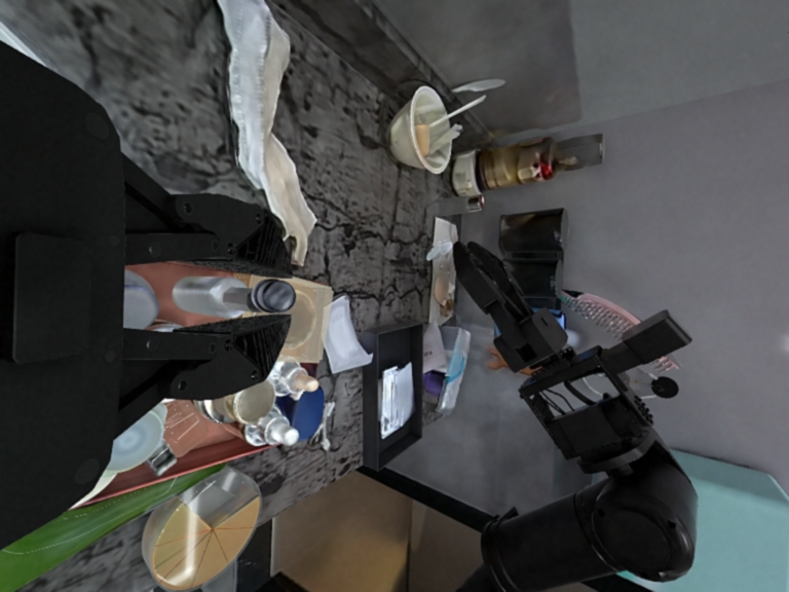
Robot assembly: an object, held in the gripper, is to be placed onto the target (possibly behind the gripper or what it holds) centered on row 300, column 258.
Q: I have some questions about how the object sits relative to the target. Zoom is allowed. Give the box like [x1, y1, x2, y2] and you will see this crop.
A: [230, 250, 360, 380]
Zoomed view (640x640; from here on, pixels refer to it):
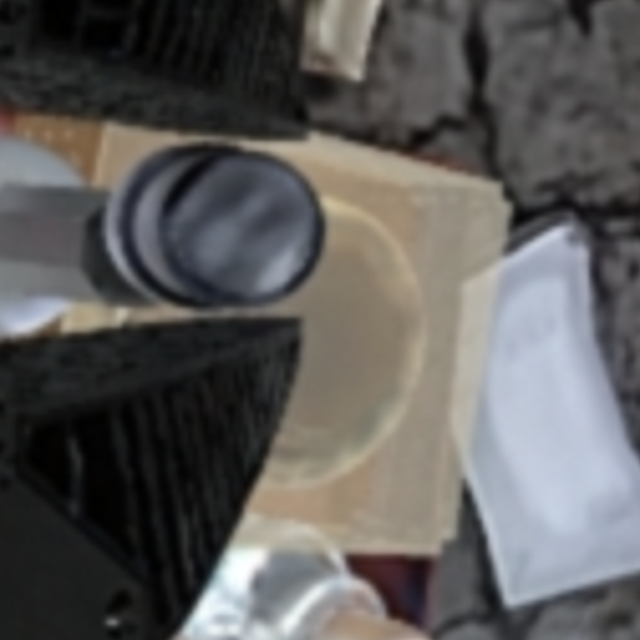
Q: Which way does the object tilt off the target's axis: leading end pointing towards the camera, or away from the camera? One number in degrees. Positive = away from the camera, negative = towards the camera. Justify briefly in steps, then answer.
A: If it were straight, the object would be seen about 33° from end-on
It's seen about 9° from end-on
Its back end leans 33 - 9 = 24° towards the camera, so its leading end points away from the camera
So: 24
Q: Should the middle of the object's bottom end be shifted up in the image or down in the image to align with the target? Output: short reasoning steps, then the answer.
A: Leading end at (192, 224), target at (138, 250)
Gap along the axis ≈ 8.2 mm
Pushed straight on, it lands at (157, 222)
Its miss has a component of 29.6 px up in the image
Scale that way ≈ 7.54 px/mm
Offset = 29.6 / 7.54 = 3.9 mm
So: Down
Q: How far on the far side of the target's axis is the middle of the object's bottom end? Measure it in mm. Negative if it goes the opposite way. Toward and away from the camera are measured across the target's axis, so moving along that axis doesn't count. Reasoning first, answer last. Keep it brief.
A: Leading end at (192, 224), target at (138, 250)
Gap along the axis ≈ 8.2 mm
Pushed straight on, it lands at (157, 222)
Its miss has a component of 15.9 px away from the camera
Scale that way ≈ 7.02 px/mm
Offset = 15.9 / 7.02 = 2.3 mm
So: 2.3
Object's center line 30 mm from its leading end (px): (237, 229)
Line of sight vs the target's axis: 31 degrees
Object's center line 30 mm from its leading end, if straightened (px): (338, 236)
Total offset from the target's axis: 4.5 mm
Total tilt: 23 degrees
